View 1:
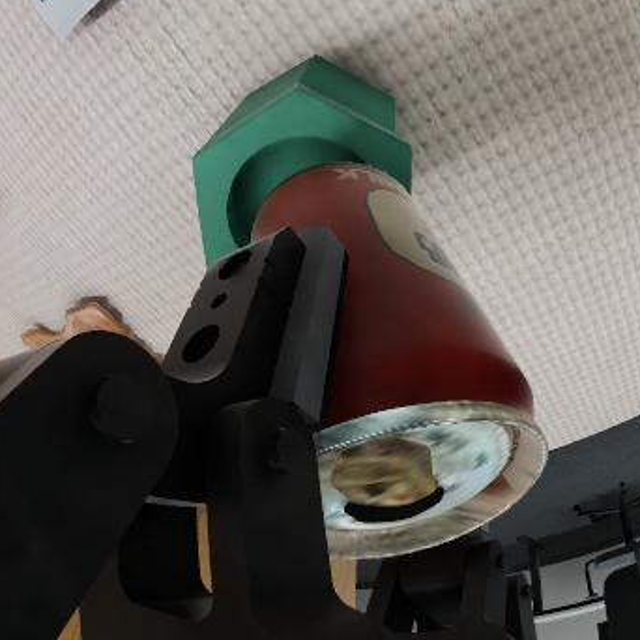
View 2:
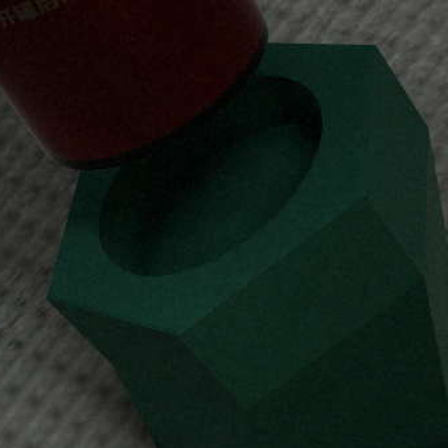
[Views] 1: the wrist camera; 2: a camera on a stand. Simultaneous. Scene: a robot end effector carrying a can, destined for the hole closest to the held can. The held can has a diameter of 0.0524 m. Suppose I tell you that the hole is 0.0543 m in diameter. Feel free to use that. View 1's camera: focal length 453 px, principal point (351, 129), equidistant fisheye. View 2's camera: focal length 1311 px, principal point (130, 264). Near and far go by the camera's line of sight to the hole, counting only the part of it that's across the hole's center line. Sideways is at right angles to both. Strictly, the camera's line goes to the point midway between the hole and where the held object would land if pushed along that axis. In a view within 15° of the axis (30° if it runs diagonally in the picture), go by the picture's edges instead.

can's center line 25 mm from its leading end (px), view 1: (348, 288)
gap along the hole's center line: 18.9 mm
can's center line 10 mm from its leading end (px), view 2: (129, 46)
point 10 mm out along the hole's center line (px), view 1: (305, 224)
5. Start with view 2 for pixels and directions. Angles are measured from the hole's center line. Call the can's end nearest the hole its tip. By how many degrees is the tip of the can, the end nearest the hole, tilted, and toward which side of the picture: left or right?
6° to the left
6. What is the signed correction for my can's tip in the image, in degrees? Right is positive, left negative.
6°
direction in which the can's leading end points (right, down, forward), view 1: [-0.14, -0.27, 0.95]
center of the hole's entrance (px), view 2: (205, 172)
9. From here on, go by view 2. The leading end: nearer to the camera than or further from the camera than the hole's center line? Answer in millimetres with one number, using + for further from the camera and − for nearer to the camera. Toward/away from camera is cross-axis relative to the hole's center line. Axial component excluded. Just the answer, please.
9.2
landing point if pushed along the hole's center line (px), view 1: (332, 219)
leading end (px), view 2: (153, 84)
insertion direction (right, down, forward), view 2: [0.56, 0.61, 0.56]
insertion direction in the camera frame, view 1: [-0.12, -0.17, 0.98]
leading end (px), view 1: (337, 241)
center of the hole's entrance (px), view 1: (305, 214)
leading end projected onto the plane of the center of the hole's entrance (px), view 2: (201, 145)
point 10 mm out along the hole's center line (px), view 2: (180, 140)
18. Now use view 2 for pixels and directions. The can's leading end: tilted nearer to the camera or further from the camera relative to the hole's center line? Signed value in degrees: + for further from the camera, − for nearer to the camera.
-1
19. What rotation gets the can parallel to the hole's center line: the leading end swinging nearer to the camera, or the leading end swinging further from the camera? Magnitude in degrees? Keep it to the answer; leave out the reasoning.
1 degree further
